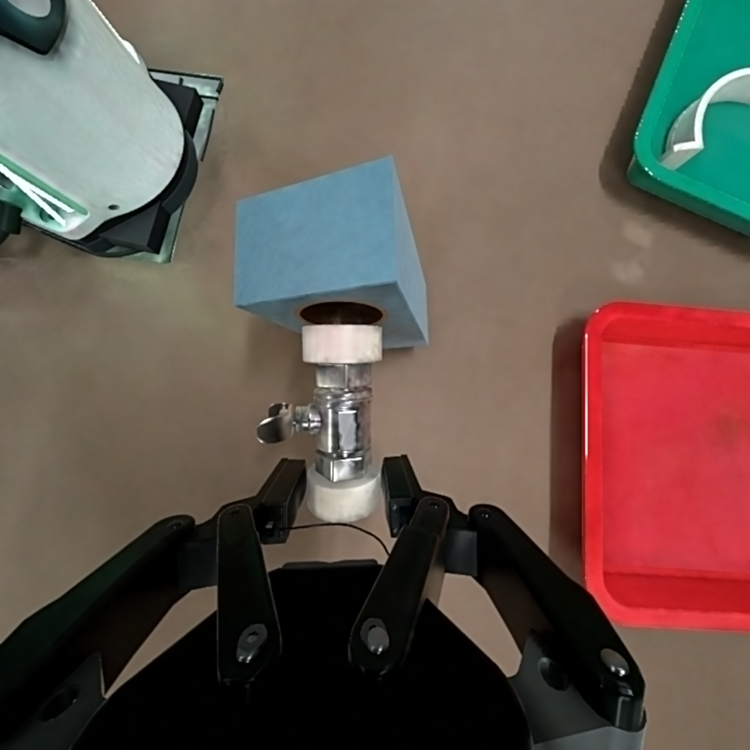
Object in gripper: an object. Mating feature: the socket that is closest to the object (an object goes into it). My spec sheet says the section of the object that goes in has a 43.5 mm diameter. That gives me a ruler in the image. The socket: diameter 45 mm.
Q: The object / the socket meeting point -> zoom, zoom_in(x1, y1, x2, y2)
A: zoom_in(80, 270, 430, 620)
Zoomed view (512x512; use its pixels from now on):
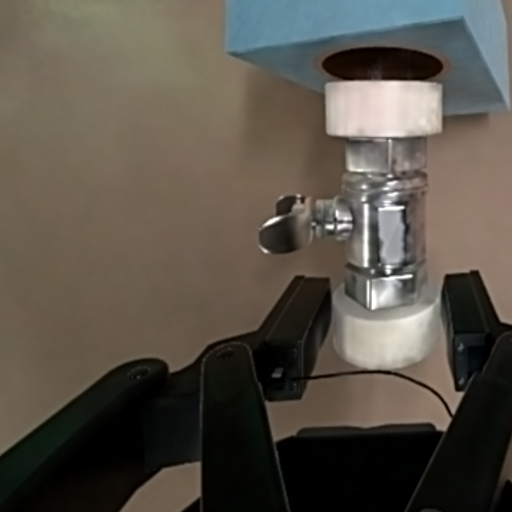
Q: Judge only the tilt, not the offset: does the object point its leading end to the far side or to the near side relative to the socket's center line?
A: Near side
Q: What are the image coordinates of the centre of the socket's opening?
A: [383, 68]
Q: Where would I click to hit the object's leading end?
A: [384, 84]
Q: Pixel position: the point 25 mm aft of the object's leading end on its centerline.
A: [385, 149]
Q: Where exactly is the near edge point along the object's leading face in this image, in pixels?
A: [384, 80]
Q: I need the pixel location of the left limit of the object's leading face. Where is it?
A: [325, 84]
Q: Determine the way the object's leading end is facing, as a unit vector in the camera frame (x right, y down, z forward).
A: [0.00, -0.99, -0.12]
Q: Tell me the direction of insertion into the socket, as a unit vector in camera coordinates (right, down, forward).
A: [-0.02, -1.00, 0.09]
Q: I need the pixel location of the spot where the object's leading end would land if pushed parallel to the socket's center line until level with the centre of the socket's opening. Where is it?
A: [384, 70]
